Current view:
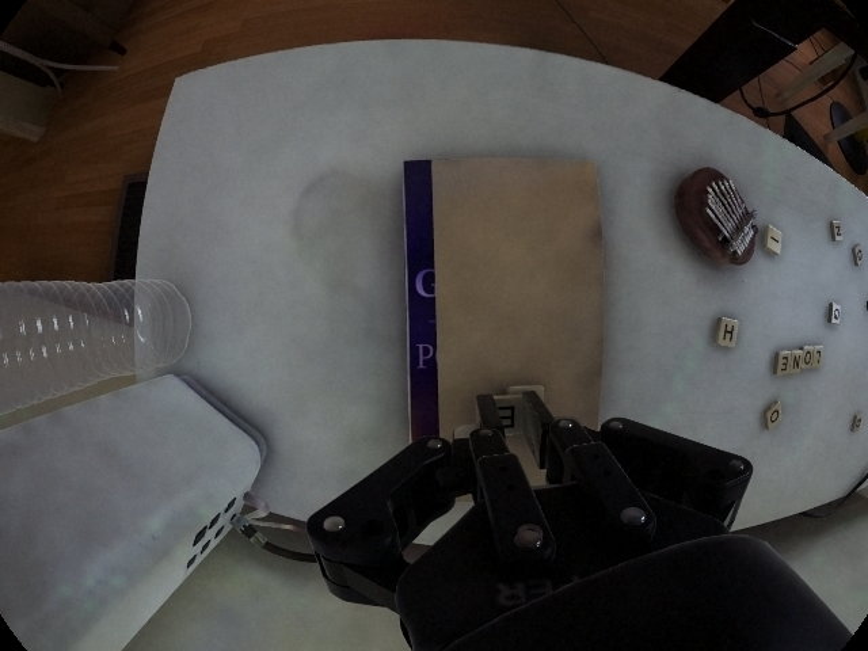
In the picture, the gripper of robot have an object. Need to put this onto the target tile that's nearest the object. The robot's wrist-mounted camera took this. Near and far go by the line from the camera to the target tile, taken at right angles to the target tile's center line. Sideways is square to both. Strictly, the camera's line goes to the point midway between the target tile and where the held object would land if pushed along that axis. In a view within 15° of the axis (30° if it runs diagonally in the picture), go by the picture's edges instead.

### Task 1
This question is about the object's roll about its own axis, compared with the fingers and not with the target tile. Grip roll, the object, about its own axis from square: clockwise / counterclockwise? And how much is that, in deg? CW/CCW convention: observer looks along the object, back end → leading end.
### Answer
2° clockwise
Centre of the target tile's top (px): (525, 405)
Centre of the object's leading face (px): (504, 413)
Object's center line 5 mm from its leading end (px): (506, 417)
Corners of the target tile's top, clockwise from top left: (507, 388), (544, 386), (543, 421), (506, 423)
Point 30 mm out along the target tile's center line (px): (537, 426)
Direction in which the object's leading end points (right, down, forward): [0.01, -0.08, 1.00]
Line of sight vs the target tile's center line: 21°
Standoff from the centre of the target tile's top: 9.4 mm
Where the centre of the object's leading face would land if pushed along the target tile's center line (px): (502, 407)
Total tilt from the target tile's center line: 3°
